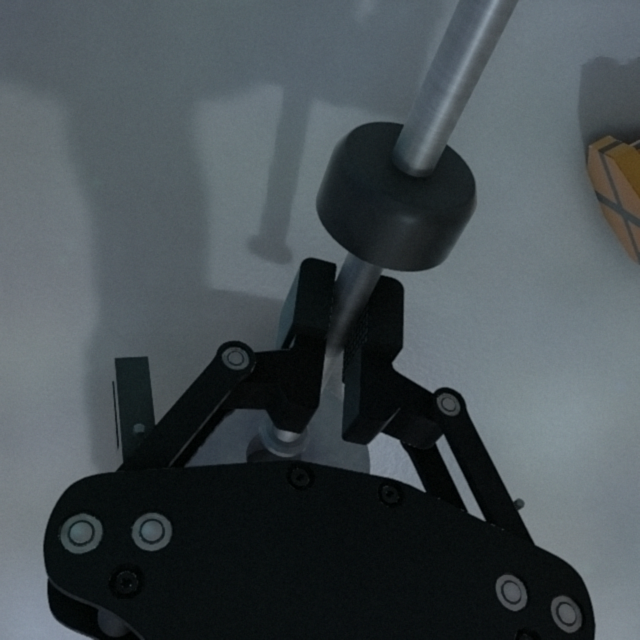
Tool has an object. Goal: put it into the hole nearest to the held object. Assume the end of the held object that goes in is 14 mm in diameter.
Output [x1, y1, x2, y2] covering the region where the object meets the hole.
[230, 380, 350, 500]
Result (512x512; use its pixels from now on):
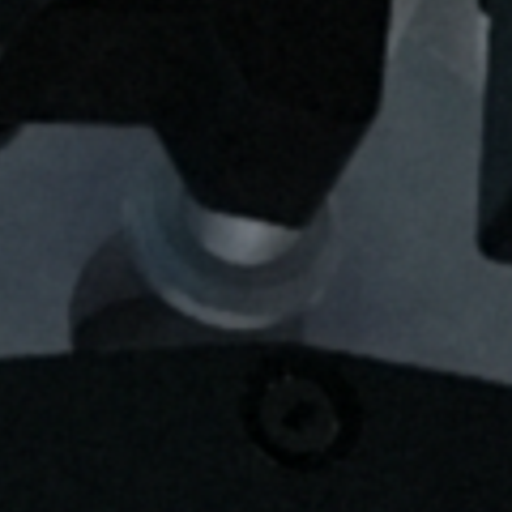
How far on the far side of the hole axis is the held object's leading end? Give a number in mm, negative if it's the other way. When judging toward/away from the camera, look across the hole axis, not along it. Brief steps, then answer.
Leading end at (226, 241), hole at (187, 323)
Gap along the axis ≈ 12.2 mm
Pushed straight in, it lands at (196, 315)
Its miss has a component of 10.9 px further from the camera
Scale that way ≈ 13.88 px/mm
Offset = 10.9 / 13.88 = 0.8 mm
Answer: 0.8
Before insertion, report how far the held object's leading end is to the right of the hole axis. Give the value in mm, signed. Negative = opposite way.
0.3
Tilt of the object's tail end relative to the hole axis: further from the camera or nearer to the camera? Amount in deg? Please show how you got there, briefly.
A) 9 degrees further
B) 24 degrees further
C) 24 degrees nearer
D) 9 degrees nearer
If it were straight, the object would be seen about 26° from end-on
It's seen about 35° from end-on
Its tail end leans 35 - 26 = 9° further from the camera, so its leading end points nearer to the camera
Answer: A
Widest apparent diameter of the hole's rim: 239 px
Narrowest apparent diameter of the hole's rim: 221 px
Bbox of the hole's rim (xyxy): [68, 214, 305, 438]
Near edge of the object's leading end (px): (191, 328)
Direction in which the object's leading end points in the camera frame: [-0.28, 0.64, 0.71]
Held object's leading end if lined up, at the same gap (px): (217, 249)
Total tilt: 9 degrees
